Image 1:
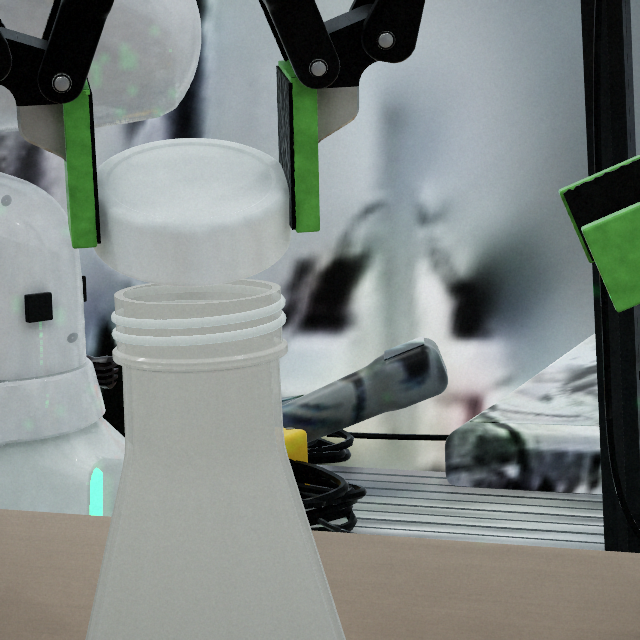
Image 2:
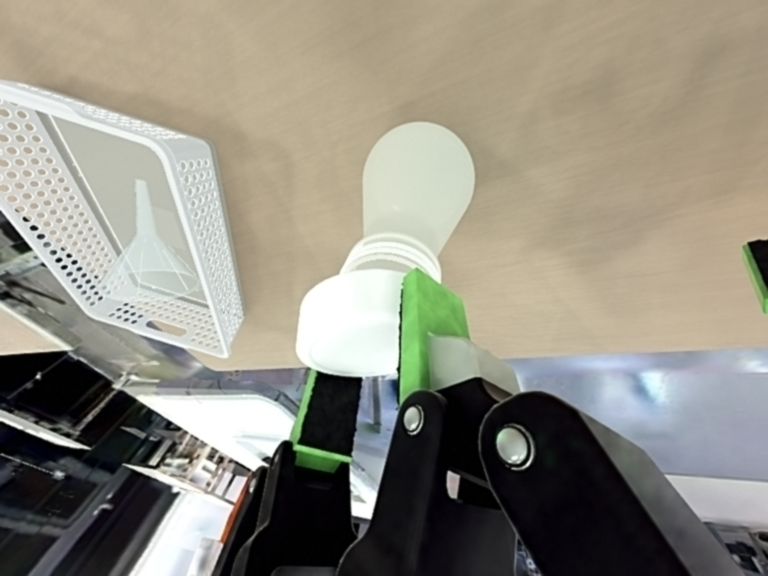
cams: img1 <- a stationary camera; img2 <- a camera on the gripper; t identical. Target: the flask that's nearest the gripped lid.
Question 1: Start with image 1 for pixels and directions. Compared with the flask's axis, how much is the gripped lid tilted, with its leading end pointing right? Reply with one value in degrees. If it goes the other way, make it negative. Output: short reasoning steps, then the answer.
Leading end at (191, 239)
10 mm back along its center line: (190, 207)
If it were straight, that would be at (189, 203)
The difference has a component of 0.9 px right
At about 3.68 px/mm, that's 0.9 / 3.68 = 0.2 mm
Its back end leans asin(0.2 / 10) = 1° that way, so its leading end points left
Answer: -1
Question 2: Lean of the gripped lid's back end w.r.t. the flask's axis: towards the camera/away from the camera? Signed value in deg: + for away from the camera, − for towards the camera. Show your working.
If it were straight, the gripped lid would be seen about 83° from end-on
It's seen about 62° from end-on
Its back end leans 83 - 62 = 21° towards the camera, so its leading end points away from the camera
Answer: -21
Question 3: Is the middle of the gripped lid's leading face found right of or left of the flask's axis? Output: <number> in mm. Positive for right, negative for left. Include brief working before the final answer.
Leading end at (191, 239), flask at (196, 290)
Gap along the axis ≈ 13.4 mm
Pushed straight on, it lands at (194, 287)
Its miss has a component of 2.2 px left
Scale that way ≈ 3.66 px/mm
Offset = 2.2 / 3.66 = 0.6 mm
Answer: -0.6
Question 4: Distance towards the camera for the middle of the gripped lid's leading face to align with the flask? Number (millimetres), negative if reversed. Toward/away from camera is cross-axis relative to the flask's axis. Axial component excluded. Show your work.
Image 1: leading end at (191, 239), flask at (196, 290)
Image 2: leading end at (370, 311), flask at (385, 297)
Let g be the gap along the axis, d the offset away from image 1's camera, and s the offset to the right in image 1
s ≈ -0.6 mm
In image 1 it looks 14.1 mm out along the axis: 0.99 g + 0.15 d = 14.1
In image 2 it looks -4.7 mm across the axis (right is positive): -0.83 d + 0.56 s = -4.7
Solving: g = 13.4 mm, d = 5.3 mm
Answer: 5.3
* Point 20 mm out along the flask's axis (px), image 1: (192, 217)
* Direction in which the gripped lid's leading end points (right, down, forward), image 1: [-0.01, 0.86, 0.51]
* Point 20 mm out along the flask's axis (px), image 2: (376, 329)
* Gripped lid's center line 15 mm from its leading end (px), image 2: (372, 345)
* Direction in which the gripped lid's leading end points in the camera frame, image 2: [-0.09, -0.80, 0.59]
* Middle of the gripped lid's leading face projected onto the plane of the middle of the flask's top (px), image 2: (377, 290)
